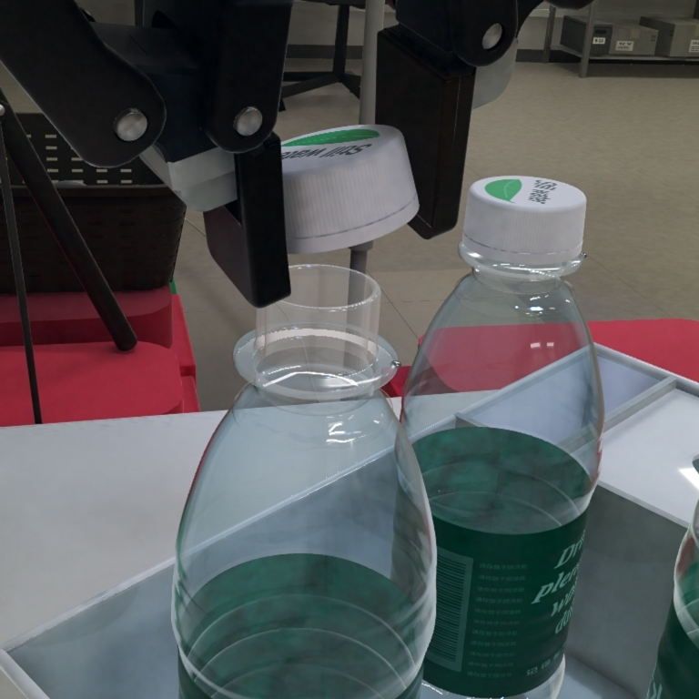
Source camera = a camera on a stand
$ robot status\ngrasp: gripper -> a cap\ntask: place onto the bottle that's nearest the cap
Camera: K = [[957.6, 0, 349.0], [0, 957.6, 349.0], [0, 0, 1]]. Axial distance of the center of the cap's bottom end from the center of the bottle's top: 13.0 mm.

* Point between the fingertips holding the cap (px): (336, 245)
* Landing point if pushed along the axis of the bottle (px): (334, 283)
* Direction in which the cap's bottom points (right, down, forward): [0.21, 0.88, 0.42]
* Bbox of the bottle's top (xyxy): [256, 262, 381, 309]
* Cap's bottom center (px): (338, 222)
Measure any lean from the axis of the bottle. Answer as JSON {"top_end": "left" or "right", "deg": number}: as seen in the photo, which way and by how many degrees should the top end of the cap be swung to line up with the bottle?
{"top_end": "right", "deg": 15}
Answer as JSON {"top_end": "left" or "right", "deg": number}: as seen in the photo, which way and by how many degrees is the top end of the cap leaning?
{"top_end": "left", "deg": 15}
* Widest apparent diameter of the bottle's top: 125 px
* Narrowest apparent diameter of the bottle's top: 47 px
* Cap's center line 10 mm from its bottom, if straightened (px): (340, 173)
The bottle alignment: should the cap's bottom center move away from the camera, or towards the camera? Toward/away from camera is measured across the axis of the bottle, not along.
Towards
